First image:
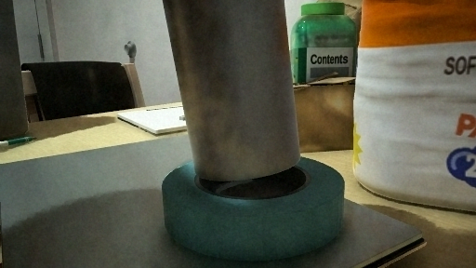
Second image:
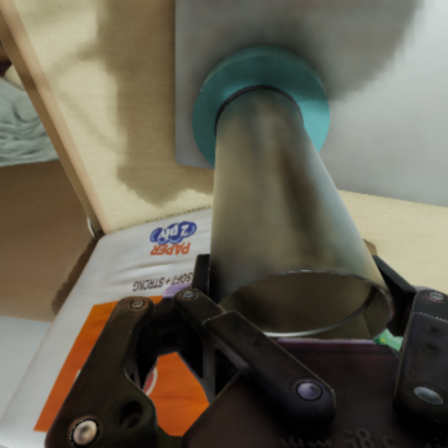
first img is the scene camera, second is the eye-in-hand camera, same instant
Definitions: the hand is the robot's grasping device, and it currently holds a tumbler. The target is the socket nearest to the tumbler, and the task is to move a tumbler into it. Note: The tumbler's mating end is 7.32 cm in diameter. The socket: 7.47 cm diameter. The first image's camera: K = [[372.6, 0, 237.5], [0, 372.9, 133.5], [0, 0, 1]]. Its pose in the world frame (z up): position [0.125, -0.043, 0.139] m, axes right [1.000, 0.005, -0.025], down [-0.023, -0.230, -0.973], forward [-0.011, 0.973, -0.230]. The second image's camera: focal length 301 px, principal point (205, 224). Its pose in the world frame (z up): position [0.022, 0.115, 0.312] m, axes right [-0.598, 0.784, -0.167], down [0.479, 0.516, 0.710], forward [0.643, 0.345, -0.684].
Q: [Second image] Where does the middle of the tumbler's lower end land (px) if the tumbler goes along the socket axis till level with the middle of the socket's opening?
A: (257, 125)
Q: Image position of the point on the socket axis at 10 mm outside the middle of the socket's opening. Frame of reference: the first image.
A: (252, 162)
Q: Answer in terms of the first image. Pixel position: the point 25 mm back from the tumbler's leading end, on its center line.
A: (242, 130)
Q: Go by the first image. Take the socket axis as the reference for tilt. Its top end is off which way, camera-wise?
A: Away from the camera.
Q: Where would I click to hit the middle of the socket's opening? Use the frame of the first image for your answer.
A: (252, 176)
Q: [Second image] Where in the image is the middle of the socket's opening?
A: (257, 129)
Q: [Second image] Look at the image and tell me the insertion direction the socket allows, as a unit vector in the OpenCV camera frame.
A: [0.17, -0.71, 0.68]
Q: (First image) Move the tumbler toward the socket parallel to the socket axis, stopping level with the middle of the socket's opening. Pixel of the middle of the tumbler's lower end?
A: (248, 178)
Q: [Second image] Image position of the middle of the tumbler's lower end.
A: (257, 130)
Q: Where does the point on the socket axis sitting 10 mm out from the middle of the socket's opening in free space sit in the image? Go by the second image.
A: (257, 135)
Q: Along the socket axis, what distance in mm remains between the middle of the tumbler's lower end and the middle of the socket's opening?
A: 9.1 mm
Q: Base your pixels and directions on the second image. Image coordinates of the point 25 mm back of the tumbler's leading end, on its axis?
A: (259, 143)
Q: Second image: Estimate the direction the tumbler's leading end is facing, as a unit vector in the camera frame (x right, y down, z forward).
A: [0.03, -0.68, 0.73]
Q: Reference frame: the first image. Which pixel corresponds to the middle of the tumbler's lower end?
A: (247, 165)
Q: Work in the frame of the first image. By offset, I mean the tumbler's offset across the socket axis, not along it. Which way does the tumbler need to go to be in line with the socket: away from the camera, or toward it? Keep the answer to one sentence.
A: It needs to go away from the camera.
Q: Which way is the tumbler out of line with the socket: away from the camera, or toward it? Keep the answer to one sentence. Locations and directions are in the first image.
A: It is out of line toward the camera.
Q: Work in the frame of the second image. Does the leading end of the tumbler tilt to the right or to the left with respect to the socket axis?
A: left
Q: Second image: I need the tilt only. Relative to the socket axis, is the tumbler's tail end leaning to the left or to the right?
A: right
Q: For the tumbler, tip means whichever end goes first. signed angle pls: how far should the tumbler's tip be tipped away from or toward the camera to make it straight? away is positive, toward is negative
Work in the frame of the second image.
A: -2.7°
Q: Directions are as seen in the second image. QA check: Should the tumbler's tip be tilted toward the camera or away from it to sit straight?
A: The tip should be tilted 2.7° toward the camera.
